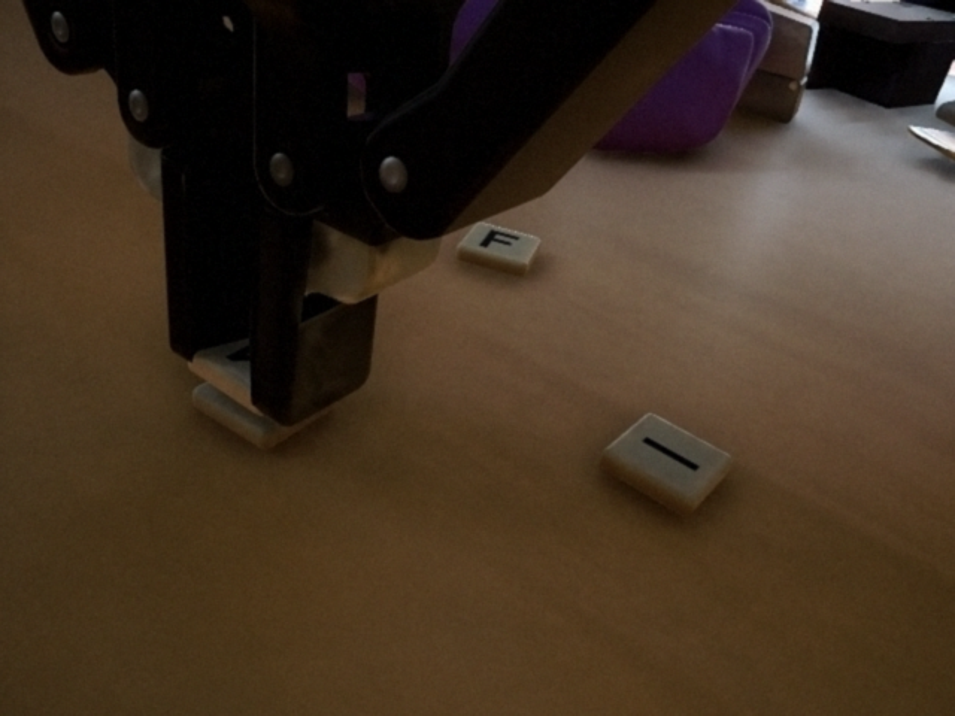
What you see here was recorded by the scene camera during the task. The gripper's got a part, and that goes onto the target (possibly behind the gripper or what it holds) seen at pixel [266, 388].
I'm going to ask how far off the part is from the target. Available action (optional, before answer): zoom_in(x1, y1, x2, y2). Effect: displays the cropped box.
zoom_in(90, 290, 370, 570)
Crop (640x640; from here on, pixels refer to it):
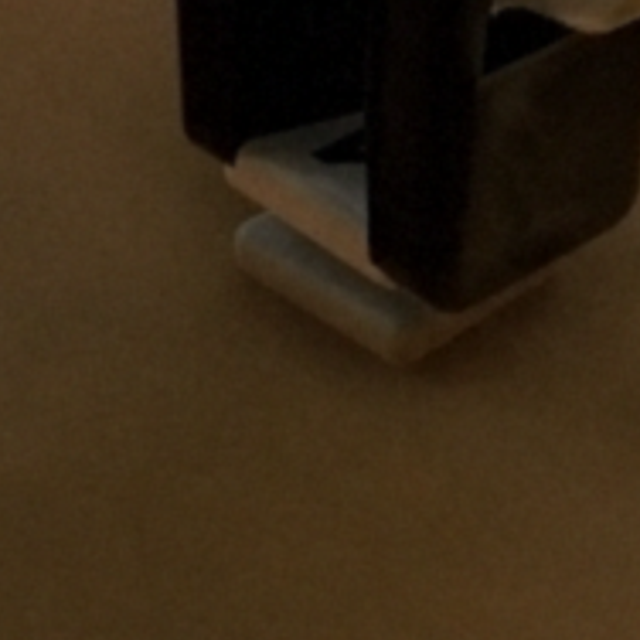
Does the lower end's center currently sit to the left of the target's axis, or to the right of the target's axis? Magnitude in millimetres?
1 mm left
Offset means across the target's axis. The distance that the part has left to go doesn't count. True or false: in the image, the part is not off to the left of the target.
False
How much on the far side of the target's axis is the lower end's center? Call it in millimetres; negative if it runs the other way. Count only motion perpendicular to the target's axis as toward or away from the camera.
-4
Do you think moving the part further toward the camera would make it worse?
Yes
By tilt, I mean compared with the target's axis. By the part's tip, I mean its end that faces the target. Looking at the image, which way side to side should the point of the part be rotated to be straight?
Right
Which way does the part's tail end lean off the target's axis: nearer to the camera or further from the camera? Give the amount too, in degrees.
7 degrees further
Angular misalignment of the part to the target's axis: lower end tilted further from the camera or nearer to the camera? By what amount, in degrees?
7 degrees nearer
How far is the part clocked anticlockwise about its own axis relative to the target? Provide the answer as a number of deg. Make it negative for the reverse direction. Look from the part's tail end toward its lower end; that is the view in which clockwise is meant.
-2
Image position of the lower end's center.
[395, 209]
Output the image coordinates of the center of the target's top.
[404, 226]
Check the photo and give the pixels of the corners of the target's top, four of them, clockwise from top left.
[226, 224], [405, 134], [574, 228], [402, 333]
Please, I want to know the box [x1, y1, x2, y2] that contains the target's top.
[226, 134, 574, 333]
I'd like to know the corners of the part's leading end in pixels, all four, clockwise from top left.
[214, 180], [401, 133], [568, 236], [388, 298]
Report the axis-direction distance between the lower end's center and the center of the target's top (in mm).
4
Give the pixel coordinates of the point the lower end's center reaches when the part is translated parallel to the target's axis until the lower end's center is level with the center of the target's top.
[394, 253]
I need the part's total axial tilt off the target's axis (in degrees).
11
